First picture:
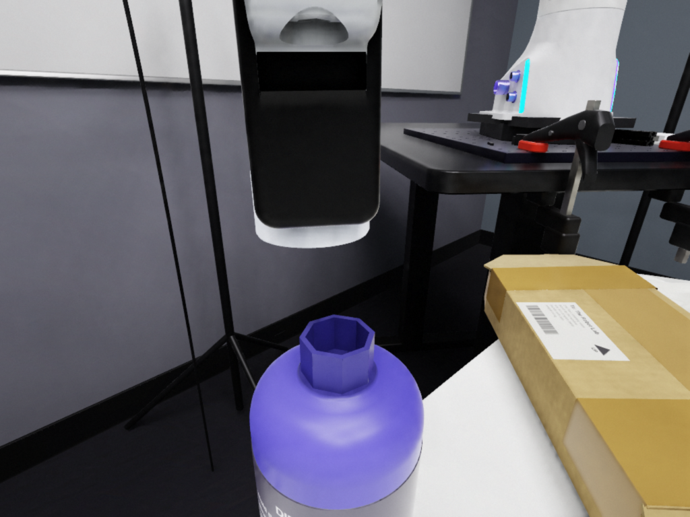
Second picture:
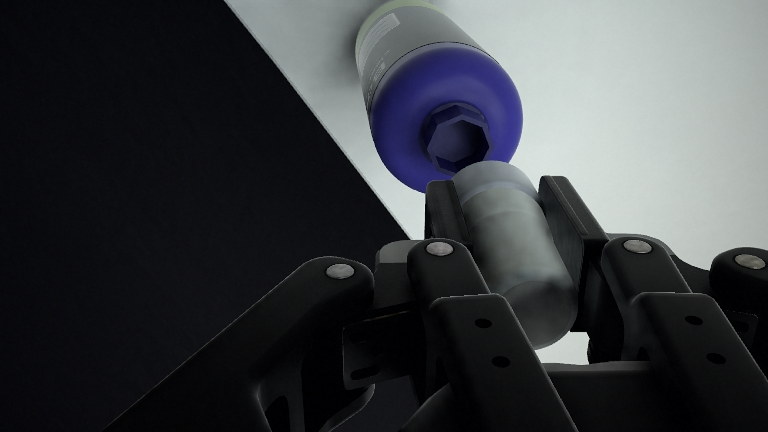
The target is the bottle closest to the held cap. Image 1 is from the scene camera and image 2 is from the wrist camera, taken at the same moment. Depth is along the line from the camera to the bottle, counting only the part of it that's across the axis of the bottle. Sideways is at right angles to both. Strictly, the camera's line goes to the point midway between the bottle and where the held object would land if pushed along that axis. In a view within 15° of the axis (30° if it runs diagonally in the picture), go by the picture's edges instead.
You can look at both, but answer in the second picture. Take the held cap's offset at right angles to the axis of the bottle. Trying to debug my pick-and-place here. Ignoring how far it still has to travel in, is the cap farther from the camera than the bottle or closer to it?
Farther
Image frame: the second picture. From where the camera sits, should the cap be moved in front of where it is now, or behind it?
in front
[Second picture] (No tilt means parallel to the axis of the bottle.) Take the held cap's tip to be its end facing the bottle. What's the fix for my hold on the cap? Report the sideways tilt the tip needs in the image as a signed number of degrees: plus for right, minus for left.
-3°
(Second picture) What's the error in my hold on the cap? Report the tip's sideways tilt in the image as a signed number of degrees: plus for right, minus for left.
3°
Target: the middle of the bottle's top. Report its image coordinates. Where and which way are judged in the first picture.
[338, 334]
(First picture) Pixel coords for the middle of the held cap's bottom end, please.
[313, 230]
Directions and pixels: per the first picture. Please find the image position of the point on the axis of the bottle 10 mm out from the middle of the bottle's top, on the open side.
[338, 301]
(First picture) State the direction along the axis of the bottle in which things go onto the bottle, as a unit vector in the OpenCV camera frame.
[-0.01, 0.92, 0.39]
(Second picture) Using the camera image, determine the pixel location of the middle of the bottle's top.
[460, 147]
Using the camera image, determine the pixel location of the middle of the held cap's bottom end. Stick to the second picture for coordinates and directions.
[487, 205]
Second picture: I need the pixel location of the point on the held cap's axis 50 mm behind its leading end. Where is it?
[530, 310]
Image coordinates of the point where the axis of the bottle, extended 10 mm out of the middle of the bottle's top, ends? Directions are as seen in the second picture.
[467, 158]
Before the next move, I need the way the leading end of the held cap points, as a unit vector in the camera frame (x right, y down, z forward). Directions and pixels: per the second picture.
[-0.03, -0.42, 0.91]
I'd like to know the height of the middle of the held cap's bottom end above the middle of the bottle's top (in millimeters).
29.6 mm
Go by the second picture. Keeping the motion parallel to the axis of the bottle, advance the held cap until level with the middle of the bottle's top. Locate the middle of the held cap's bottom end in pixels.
[466, 165]
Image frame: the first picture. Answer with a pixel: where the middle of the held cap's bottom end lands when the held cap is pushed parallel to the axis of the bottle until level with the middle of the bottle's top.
[316, 340]
